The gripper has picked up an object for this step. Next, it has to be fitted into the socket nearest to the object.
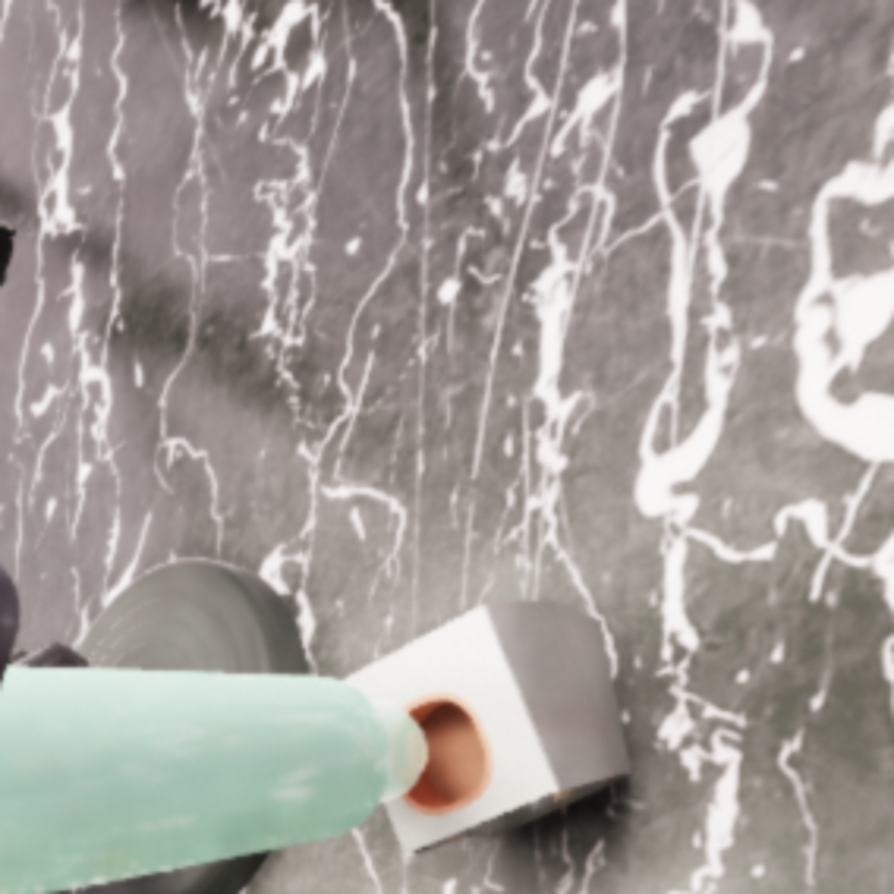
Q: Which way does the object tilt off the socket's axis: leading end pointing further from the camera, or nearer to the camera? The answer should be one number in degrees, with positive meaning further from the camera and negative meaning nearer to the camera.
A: 7

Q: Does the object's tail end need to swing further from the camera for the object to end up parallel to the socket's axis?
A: Yes

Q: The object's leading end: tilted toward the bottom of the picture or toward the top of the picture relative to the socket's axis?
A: Down

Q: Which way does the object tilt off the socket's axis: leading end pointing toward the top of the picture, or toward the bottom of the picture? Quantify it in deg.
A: 3 degrees down

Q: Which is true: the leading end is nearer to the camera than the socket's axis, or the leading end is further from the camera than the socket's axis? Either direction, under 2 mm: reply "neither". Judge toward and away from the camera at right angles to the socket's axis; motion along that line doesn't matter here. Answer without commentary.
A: Further

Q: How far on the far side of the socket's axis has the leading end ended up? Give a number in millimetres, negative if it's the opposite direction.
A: 8.6

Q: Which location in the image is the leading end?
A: [394, 751]

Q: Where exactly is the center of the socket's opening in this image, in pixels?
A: [436, 754]

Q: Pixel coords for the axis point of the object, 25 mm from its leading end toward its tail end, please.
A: [342, 755]

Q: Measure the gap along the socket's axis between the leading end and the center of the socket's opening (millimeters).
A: 2.8

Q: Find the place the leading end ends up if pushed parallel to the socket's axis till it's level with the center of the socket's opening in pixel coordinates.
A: [401, 750]

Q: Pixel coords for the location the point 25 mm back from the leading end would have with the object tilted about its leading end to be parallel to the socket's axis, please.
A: [330, 763]
